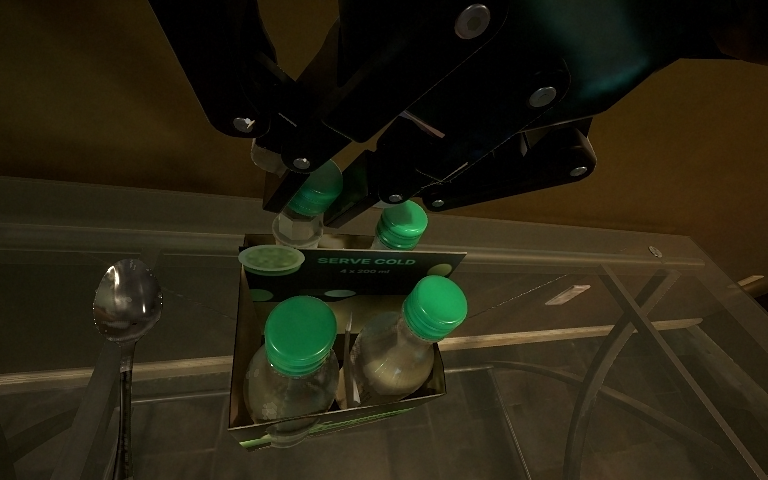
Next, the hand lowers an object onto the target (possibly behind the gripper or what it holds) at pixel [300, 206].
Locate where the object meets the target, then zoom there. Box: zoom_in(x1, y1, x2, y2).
zoom_in(260, 120, 360, 220)
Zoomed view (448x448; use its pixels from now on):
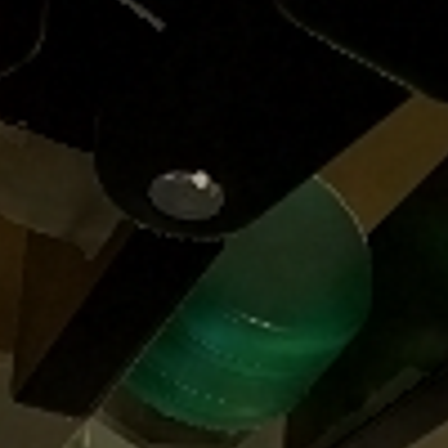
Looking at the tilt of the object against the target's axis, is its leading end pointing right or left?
Left
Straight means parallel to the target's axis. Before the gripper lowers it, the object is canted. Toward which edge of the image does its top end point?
Right
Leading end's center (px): (199, 329)
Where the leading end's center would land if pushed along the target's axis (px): (194, 376)
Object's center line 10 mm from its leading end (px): (239, 275)
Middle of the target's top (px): (180, 389)
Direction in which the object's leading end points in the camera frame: [-0.59, 0.44, 0.68]
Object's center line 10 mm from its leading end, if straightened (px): (206, 256)
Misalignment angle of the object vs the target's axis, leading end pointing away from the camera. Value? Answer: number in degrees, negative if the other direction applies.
8
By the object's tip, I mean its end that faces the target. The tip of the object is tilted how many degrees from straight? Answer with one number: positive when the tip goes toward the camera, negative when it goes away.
-8°
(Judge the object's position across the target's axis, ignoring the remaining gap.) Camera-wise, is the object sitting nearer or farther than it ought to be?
farther
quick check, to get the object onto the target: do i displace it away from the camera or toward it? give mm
toward the camera, 2.2 mm
